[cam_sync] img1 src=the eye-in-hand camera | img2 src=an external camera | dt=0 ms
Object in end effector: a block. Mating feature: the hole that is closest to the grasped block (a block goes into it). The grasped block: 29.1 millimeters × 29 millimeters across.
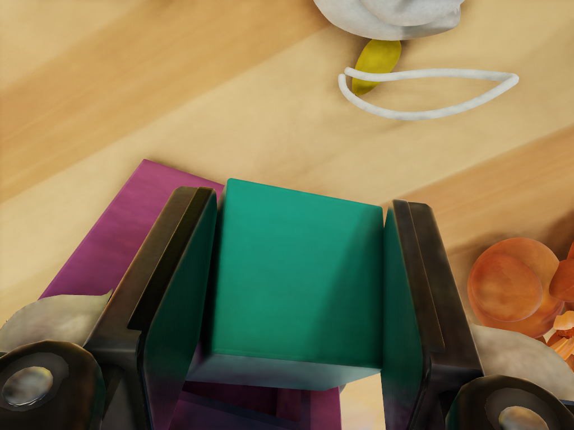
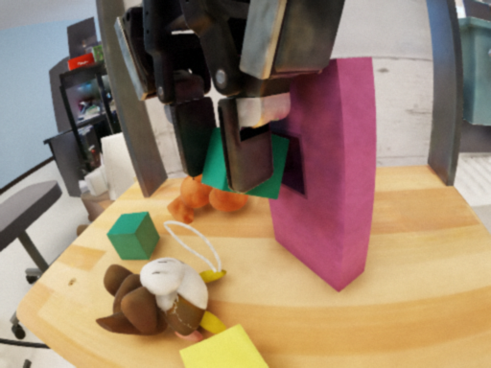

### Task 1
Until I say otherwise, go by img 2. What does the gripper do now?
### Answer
Swing the block's rear end 30° toward the bottom of the picture and 12° further from the camera, pivoting on its leading end. Turn it 12° clockwise, as seen from its rear end. Shift the block 2.9 mm nearer to the camera. Then slide it straight in.
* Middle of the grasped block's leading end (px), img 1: (260, 314)
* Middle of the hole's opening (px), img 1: (236, 345)
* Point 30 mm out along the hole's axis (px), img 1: (281, 235)
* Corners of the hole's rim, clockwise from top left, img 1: (183, 282), (302, 318), (300, 423), (147, 381)
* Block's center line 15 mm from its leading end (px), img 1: (282, 294)
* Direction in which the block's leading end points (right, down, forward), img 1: [-0.32, 0.42, 0.85]
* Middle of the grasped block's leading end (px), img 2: (267, 167)
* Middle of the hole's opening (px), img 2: (283, 160)
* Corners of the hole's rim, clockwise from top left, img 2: (263, 129), (298, 137), (304, 195), (271, 177)
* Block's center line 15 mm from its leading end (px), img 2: (242, 161)
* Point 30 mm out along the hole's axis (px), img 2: (233, 181)
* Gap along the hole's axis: 8.9 mm
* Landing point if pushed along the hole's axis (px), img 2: (281, 162)
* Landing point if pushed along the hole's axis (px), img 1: (247, 343)

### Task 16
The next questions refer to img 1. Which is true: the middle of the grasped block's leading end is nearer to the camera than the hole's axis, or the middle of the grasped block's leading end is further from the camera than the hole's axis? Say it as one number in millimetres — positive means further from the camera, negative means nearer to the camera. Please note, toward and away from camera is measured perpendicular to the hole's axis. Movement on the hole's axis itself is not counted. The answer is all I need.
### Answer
+1.9

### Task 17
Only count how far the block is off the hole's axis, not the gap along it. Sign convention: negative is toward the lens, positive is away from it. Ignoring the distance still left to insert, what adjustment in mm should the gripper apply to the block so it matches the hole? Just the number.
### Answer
-1.9
